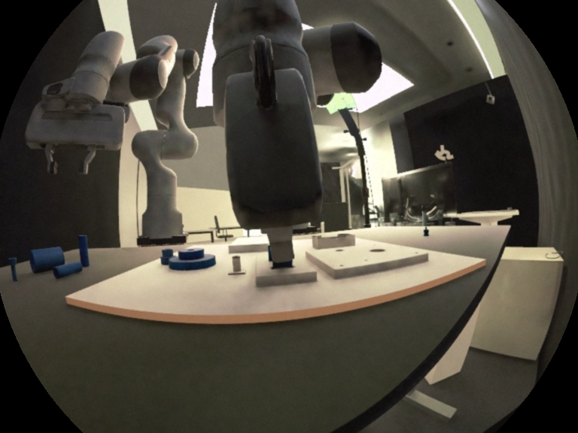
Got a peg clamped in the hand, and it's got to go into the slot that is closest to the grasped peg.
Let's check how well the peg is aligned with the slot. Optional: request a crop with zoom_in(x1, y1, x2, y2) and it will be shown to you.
zoom_in(240, 200, 340, 300)
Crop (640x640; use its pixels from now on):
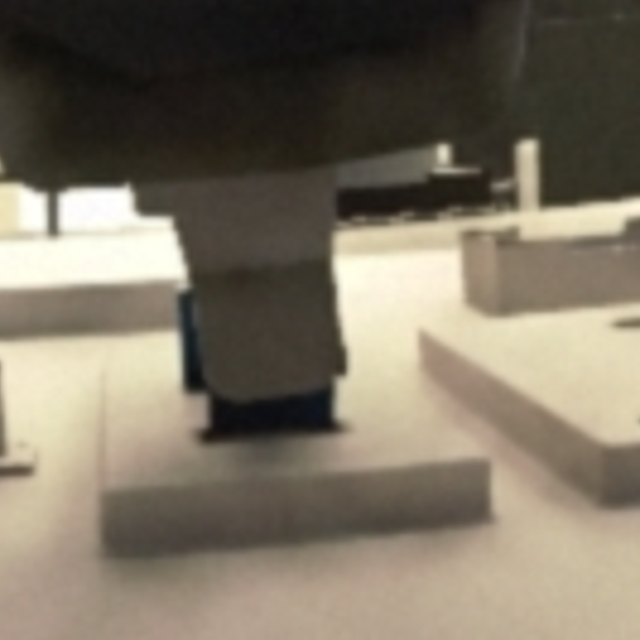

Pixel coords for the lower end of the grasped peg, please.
(270, 422)

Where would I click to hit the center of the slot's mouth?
(270, 431)

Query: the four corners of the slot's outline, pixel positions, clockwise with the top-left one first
(198, 430), (335, 419), (345, 432), (202, 443)

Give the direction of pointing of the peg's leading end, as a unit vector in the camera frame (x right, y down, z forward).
[-0.03, 0.98, 0.17]

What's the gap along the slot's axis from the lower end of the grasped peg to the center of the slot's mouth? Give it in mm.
1.2 mm

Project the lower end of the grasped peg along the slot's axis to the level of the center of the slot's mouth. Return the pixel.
(271, 430)

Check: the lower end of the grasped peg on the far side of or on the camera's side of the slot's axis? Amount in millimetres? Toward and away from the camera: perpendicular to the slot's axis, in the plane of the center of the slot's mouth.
Hard to tell from this view: somewhere between 9.0 mm to the camera's side and 4.0 mm to the far side. I'd look again from closer, or from another side.

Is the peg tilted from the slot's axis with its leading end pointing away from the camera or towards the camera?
Away
